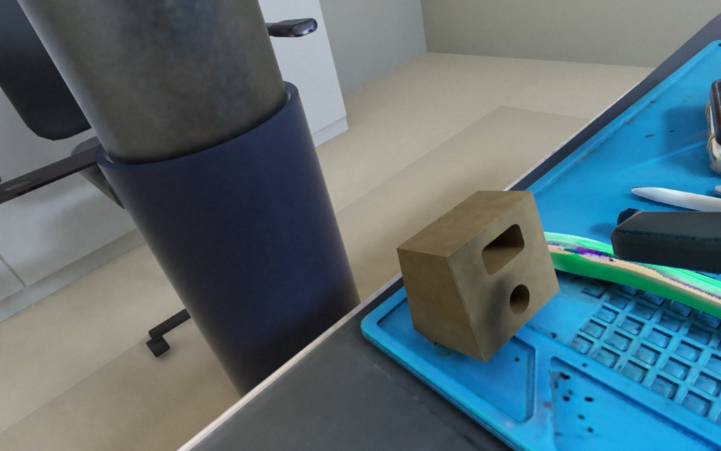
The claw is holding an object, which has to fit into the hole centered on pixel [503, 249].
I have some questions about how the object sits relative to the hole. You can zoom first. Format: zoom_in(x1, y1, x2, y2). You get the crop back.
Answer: zoom_in(400, 110, 710, 420)
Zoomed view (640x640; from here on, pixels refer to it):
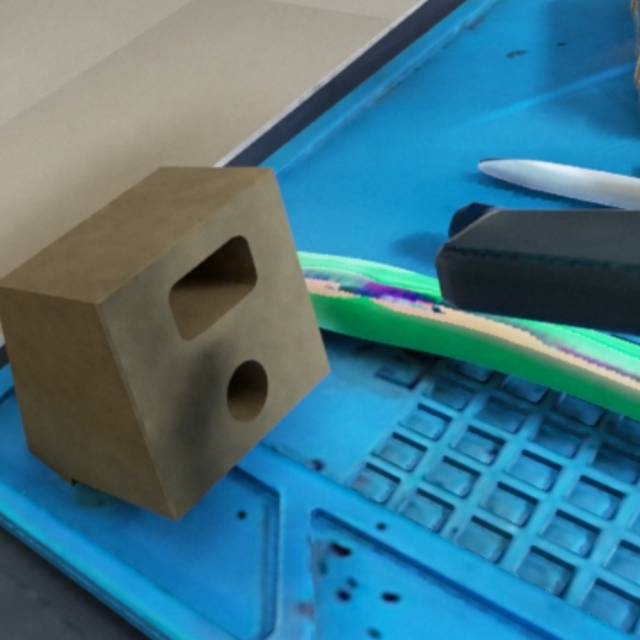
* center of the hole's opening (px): (214, 287)
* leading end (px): (448, 263)
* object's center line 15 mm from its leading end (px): (597, 269)
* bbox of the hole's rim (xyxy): [169, 235, 256, 340]
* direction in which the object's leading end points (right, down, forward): [-0.64, -0.02, 0.76]
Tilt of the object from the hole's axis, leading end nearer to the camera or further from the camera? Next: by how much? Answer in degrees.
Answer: nearer, 7.0 degrees
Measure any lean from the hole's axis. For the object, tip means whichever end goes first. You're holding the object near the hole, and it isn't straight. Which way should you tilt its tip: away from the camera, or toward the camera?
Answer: away
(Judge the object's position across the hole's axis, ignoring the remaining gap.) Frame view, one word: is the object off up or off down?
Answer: up
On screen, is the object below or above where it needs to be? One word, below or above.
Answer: above
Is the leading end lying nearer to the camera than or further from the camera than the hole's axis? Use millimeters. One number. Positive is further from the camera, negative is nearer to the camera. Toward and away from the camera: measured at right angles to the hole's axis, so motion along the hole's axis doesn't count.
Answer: +1
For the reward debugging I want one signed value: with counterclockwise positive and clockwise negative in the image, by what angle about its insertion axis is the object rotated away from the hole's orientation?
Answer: -5.4°
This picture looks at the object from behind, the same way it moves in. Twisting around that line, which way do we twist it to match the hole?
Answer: Counterclockwise.
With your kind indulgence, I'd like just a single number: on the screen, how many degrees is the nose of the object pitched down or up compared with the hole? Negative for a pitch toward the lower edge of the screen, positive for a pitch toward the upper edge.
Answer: -3.4°
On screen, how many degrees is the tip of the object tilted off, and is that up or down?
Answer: 3.4°, down
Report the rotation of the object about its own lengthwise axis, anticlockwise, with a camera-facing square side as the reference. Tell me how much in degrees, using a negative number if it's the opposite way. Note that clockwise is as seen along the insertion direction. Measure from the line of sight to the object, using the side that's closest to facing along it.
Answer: +25.8
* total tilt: 7.7 degrees
